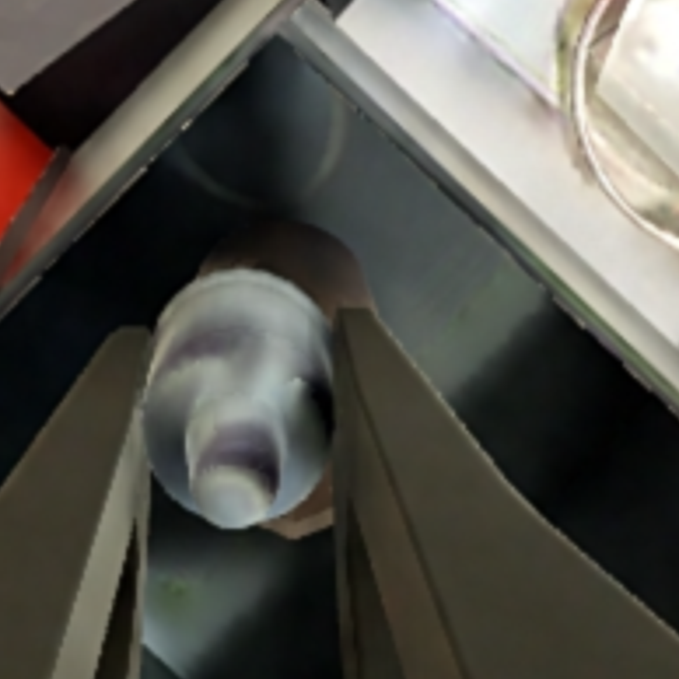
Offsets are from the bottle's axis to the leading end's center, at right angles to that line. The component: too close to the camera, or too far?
Too close
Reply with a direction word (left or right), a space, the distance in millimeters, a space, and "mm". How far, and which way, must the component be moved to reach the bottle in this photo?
right 4.2 mm
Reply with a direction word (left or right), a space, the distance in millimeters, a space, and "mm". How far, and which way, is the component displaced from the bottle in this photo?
left 4.2 mm
